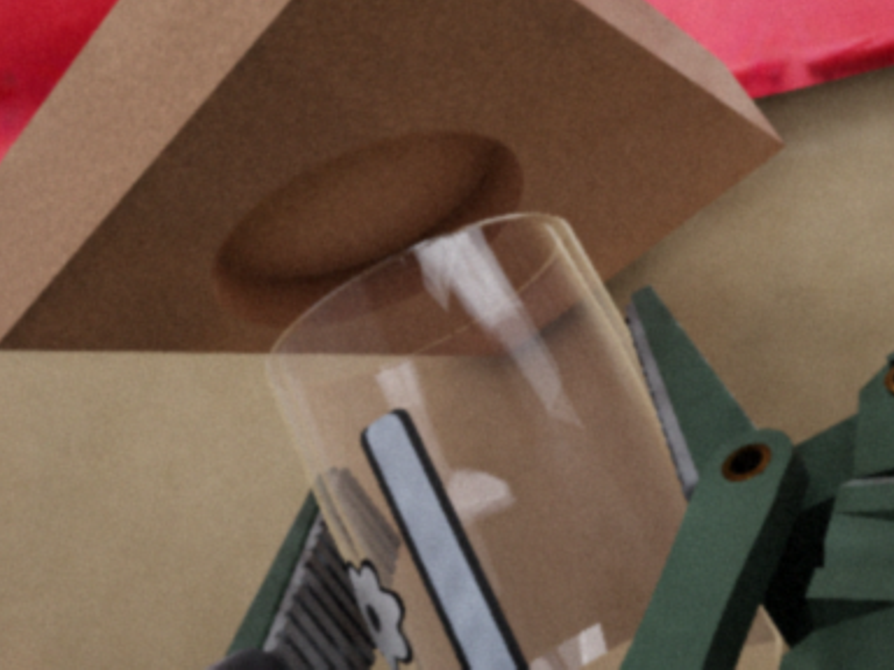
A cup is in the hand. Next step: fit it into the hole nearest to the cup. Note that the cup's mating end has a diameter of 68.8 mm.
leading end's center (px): (423, 305)
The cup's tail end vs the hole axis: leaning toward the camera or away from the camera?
away
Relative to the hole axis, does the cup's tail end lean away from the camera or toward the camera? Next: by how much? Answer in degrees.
away, 6 degrees
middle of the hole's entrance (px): (377, 240)
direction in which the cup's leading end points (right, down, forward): [-0.45, -0.82, 0.34]
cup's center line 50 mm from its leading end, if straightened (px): (527, 535)
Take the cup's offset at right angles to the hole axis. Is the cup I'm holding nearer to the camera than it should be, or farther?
It's nearer than it should be.
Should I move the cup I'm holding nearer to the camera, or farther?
I should move it farther.
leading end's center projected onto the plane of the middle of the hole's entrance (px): (383, 216)
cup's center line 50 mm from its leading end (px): (536, 533)
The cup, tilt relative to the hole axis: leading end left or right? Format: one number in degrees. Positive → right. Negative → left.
-2
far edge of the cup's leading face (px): (438, 343)
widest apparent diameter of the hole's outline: 333 px
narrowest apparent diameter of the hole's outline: 160 px
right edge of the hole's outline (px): (523, 175)
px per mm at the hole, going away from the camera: 2.1
